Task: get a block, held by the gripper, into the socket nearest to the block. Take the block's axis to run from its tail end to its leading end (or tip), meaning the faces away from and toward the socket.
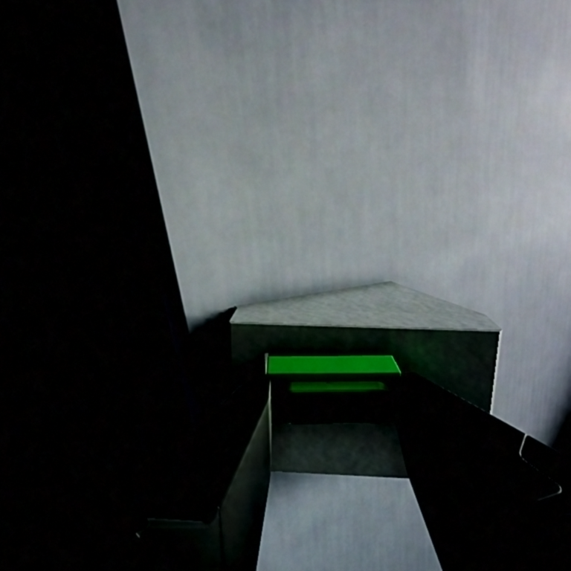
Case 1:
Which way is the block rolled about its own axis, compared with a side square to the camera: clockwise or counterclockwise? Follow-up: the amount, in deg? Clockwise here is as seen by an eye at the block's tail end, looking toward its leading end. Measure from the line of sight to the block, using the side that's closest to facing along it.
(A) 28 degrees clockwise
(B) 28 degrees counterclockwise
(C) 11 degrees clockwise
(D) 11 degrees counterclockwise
C

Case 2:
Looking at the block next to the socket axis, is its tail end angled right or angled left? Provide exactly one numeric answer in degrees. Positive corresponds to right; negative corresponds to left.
4

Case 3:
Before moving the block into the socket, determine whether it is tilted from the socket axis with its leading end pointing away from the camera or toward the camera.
toward

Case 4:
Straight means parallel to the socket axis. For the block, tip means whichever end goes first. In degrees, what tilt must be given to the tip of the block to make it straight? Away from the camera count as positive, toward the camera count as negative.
+6°

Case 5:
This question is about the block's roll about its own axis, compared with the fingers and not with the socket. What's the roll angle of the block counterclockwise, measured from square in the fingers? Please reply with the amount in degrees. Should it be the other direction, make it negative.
-1

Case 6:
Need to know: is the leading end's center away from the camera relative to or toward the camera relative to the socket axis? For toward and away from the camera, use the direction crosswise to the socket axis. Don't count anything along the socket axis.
toward

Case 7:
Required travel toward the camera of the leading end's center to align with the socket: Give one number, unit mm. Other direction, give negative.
-5.4

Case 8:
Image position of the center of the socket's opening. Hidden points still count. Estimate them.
[331, 387]

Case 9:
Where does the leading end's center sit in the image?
[330, 379]

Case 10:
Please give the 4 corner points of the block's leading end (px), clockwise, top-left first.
[267, 355], [394, 354], [390, 402], [268, 403]

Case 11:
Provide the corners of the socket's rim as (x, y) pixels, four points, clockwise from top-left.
[264, 352], [401, 357], [397, 422], [264, 416]

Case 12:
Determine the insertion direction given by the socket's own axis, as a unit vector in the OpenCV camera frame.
[0.07, -0.24, 0.97]

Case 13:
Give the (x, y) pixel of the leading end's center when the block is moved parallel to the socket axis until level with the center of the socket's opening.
[329, 367]

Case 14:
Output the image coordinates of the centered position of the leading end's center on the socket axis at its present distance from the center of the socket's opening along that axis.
[332, 400]

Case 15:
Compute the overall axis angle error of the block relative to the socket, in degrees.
7 degrees
